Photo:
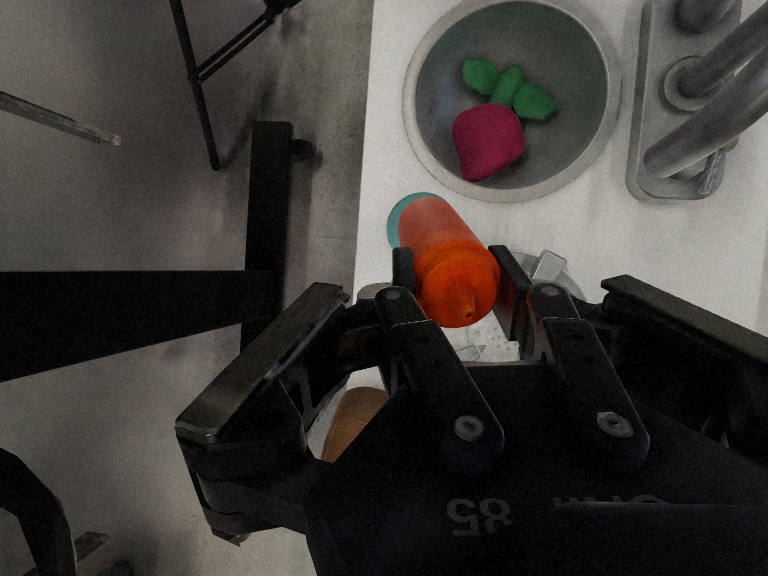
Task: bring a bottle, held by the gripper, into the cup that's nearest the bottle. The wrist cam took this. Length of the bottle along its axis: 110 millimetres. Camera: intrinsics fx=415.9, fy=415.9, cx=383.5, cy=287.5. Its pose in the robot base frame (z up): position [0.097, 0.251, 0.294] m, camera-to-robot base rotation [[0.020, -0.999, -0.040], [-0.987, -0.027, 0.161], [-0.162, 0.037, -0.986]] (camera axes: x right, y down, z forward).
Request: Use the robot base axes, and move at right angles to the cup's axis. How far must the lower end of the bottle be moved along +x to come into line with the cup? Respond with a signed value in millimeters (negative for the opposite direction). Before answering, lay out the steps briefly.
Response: Move right ≈ -6.4 mm, along [0.02, -1.00, 0.00]
Move toward the bottom of the picture ≈ -3.5 mm, along [-1.00, -0.02, 0.00]
x: -6.4 × 0.02 + -3.5 × -1.0 = 3.4 mm
Answer: 3.4

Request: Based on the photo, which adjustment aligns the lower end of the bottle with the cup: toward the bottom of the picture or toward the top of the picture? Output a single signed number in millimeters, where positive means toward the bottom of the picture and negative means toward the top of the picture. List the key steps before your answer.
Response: Lower end at (427, 226), cup at (421, 228)
Gap along the axis ≈ 41.5 mm
Pushed straight in, it lands at (431, 233)
Its miss has a component of 5.4 px toward the bottom of the picture
Scale that way ≈ 1.54 px/mm
Offset = 5.4 / 1.54 = 3.5 mm
Answer: -3.5

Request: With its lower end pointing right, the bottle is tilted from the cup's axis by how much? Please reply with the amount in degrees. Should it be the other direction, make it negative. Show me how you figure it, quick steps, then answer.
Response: Lower end at (427, 226)
50 mm back along its center line: (441, 256)
If it were straight, that would be at (421, 214)
The difference has a component of 20.1 px right
At about 2.29 px/mm, that's 20.1 / 2.29 = 8.8 mm
Its rear end leans asin(8.8 / 50) = 10° that way, so its lower end points left
Answer: -10

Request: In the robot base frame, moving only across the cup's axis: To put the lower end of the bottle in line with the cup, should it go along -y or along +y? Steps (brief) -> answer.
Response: Move right ≈ -6.4 mm, along [0.02, -1.00, 0.00]
Move toward the bottom of the picture ≈ -3.5 mm, along [-1.00, -0.02, 0.00]
y: -6.4 × -1.0 + -3.5 × -0.02 = 6.5 mm
Answer: +y

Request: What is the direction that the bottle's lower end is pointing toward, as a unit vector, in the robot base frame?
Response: [0.36, 0.18, -0.92]

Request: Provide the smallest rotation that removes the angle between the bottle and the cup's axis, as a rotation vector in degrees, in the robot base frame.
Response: [-11, 21, 0]

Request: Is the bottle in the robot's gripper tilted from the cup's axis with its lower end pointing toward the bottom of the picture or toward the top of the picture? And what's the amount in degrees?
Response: up, 21°

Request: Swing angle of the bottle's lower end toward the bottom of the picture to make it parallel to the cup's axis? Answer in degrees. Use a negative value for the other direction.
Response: 21

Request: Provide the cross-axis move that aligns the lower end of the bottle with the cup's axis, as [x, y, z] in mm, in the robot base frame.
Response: [3.4, 6.5, 0.0]

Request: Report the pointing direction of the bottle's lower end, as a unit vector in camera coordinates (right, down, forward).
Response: [-0.02, -0.40, 0.92]

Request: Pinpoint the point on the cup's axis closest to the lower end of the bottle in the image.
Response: (416, 220)
